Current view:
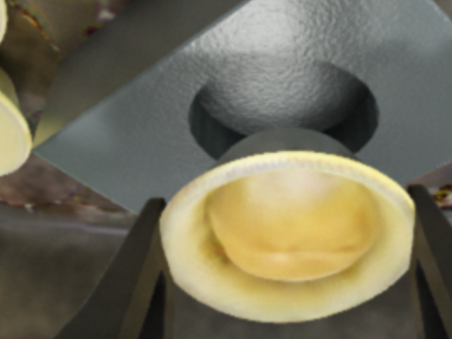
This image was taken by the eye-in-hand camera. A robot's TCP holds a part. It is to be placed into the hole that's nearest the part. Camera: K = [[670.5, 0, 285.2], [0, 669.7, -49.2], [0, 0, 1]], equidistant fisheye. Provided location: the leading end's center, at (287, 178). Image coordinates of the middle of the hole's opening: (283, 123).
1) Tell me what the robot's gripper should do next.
Swing the part's back end 9° away from the camera, pivoting on its leading end. Move the part 0.6 mm left. Then slide it straight in.
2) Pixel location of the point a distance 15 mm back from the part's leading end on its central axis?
(288, 227)
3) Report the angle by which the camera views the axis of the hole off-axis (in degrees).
49
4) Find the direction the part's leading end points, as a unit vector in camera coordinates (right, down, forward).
[-0.02, -0.43, 0.90]
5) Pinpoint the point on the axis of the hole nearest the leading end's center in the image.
(284, 179)
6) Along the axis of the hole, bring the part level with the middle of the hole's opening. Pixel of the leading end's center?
(286, 123)
